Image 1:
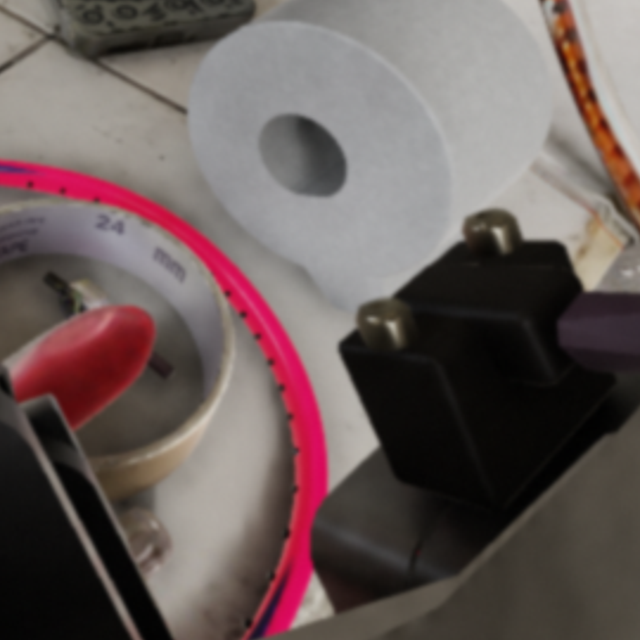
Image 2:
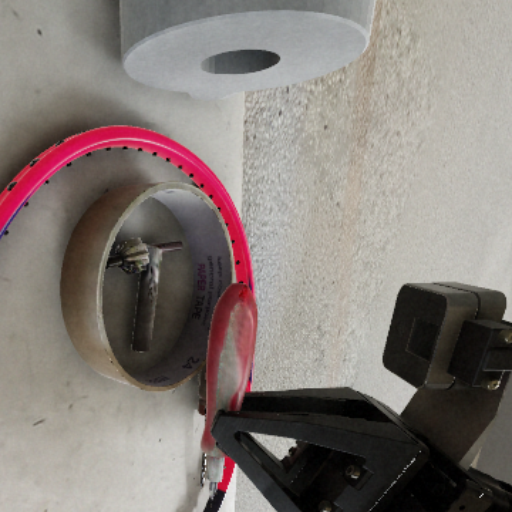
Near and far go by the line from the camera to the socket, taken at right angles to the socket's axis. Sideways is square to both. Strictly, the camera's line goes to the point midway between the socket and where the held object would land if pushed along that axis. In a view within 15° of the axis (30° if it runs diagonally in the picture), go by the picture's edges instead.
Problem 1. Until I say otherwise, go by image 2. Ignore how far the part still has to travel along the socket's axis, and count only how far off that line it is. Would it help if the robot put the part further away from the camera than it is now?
No
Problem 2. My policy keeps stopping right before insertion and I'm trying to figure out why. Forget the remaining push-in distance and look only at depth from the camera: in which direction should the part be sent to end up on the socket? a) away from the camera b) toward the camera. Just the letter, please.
b
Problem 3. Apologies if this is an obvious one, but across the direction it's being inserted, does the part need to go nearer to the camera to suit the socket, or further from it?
nearer
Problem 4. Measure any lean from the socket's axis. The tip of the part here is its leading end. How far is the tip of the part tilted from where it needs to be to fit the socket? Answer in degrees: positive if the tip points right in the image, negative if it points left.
+3°
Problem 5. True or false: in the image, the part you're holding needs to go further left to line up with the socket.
True
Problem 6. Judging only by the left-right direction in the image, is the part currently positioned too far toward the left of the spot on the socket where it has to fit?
No
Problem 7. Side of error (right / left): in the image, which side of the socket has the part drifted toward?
Right
